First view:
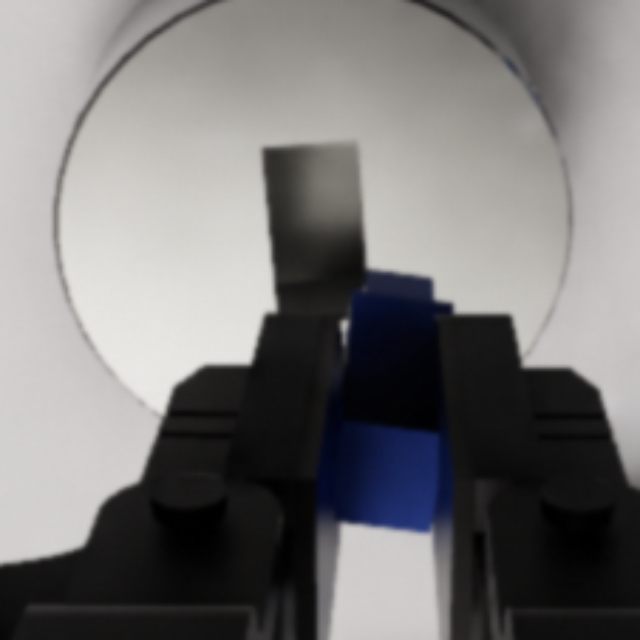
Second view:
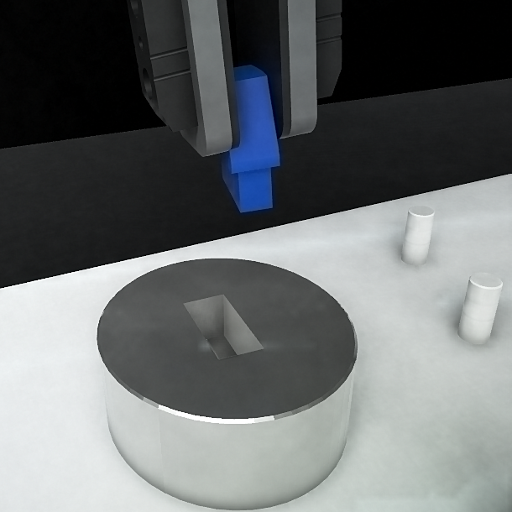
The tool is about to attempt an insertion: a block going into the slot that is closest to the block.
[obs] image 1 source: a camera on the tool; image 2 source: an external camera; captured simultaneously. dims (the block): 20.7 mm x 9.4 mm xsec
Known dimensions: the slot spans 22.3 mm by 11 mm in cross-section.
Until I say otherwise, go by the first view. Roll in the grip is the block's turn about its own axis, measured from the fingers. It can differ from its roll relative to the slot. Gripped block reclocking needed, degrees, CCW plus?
+8°
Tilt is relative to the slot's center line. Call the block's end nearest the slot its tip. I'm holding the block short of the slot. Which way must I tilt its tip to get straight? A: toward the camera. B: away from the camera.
A
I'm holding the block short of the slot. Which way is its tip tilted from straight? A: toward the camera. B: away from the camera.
B
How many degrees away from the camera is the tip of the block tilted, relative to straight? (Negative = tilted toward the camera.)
2°
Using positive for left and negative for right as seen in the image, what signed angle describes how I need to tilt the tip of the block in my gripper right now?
3°
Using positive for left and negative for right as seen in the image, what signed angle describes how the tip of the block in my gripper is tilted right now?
-3°
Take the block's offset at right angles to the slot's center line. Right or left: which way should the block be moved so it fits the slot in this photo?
left
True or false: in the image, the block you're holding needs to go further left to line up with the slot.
True
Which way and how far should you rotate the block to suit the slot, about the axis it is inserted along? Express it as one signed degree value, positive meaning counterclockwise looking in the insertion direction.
+12°
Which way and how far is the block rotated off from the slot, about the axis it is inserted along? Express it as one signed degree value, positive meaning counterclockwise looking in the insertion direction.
-12°
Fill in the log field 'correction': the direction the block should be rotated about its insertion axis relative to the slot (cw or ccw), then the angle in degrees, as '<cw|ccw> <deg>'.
ccw 12
